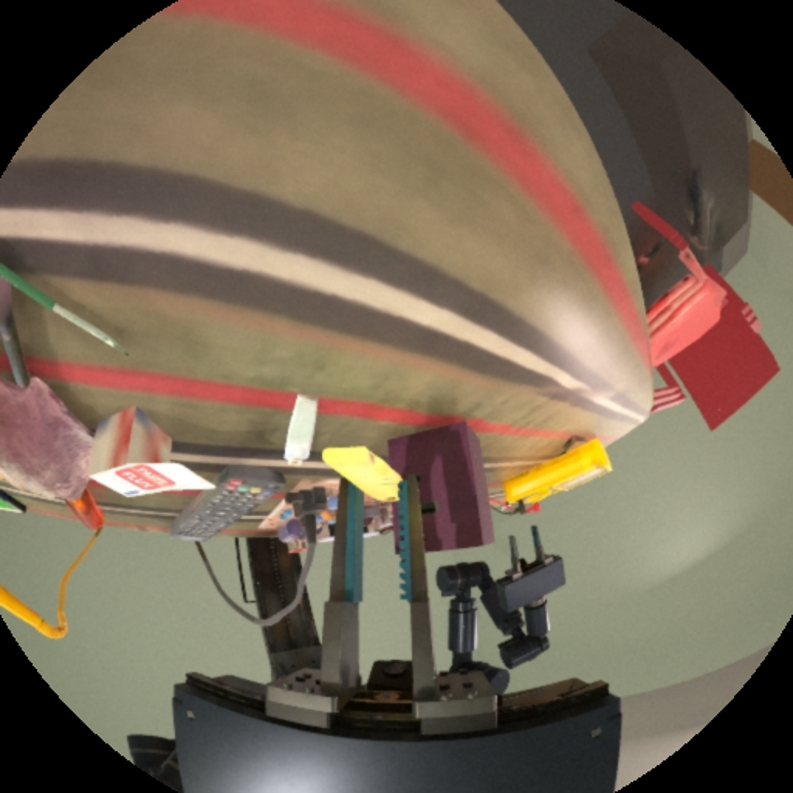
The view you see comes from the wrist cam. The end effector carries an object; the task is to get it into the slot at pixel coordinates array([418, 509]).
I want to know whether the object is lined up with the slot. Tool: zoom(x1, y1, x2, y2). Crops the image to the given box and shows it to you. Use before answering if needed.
zoom(280, 370, 520, 610)
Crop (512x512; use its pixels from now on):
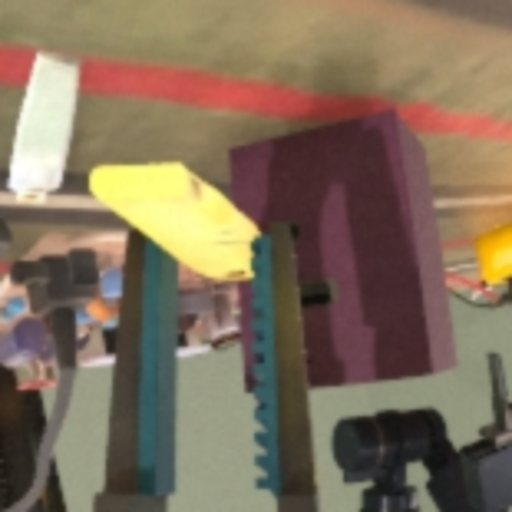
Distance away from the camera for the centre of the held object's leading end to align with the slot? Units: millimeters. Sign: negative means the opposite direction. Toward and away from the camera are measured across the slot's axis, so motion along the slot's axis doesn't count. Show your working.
Leading end at (244, 271), slot at (295, 296)
Gap along the axis ≈ 19.9 mm
Pushed straight in, it lands at (276, 278)
Its miss has a component of 22.9 px away from the camera
Scale that way ≈ 3.28 px/mm
Offset = 22.9 / 3.28 = 7.0 mm
Answer: -7.0
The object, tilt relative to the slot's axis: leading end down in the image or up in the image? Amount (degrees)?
5° down
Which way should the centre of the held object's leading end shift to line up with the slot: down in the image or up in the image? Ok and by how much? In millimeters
3.8 mm down
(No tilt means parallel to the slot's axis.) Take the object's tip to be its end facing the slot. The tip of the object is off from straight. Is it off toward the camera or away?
away
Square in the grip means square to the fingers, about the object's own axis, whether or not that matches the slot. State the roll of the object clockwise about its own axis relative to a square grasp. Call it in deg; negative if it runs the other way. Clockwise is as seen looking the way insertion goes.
-1
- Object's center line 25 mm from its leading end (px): (227, 256)
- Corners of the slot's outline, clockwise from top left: (261, 290), (329, 280), (331, 302), (262, 311)
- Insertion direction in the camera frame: [0.44, 0.39, 0.81]
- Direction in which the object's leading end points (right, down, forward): [0.15, 0.44, 0.88]
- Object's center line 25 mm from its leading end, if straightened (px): (195, 259)
